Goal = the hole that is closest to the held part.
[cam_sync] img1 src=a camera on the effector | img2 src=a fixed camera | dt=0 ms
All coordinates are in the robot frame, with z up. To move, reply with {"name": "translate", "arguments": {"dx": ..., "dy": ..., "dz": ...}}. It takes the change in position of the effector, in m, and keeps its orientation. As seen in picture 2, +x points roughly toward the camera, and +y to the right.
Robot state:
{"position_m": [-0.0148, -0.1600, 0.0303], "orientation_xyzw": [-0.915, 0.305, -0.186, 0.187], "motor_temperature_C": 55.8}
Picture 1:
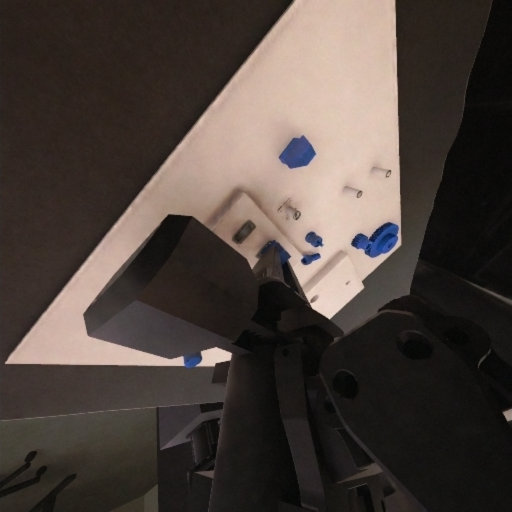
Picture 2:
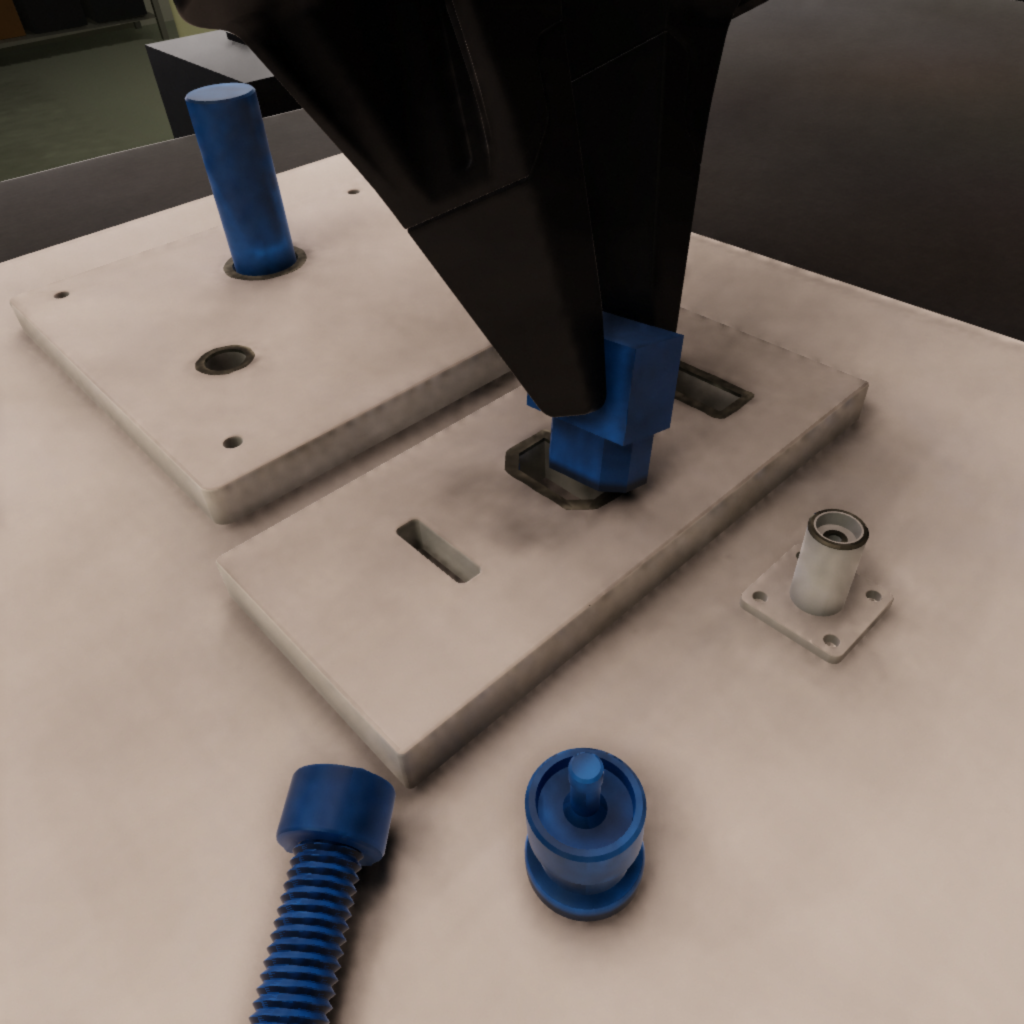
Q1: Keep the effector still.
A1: {"name": "translate", "arguments": {"dx": 0.0000, "dy": 0.0000, "dz": 0.0000}}

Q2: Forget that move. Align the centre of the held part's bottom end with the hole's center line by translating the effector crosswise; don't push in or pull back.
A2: {"name": "translate", "arguments": {"dx": -0.0027, "dy": -0.0052, "dz": 0.0000}}
